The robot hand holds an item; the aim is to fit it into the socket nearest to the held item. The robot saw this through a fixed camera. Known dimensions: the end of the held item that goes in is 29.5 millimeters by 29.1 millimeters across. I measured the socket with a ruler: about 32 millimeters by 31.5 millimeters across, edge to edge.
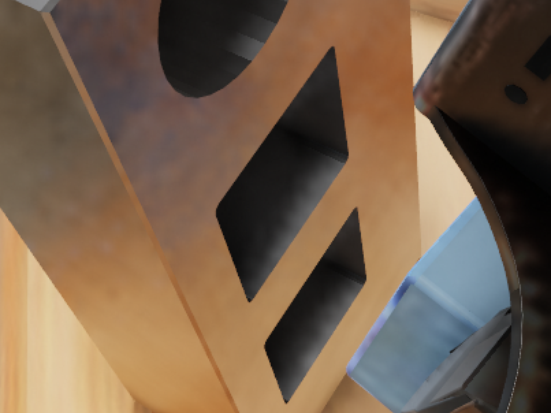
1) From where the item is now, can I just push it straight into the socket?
No. Swing the item's back end 12 degrees up in the image and 9 degrees closer to the camera, pivoting on its leading end. Twist it 17 degrees counterclockwise, as seen from its back end. Move the item 2.1 mm up in the image. Then guide it straight in.
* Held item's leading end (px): (426, 263)
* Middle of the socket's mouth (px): (289, 180)
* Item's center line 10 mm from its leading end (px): (485, 307)
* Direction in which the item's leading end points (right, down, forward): [-0.74, -0.60, 0.31]
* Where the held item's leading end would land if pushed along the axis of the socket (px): (283, 193)
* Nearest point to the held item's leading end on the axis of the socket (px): (433, 249)
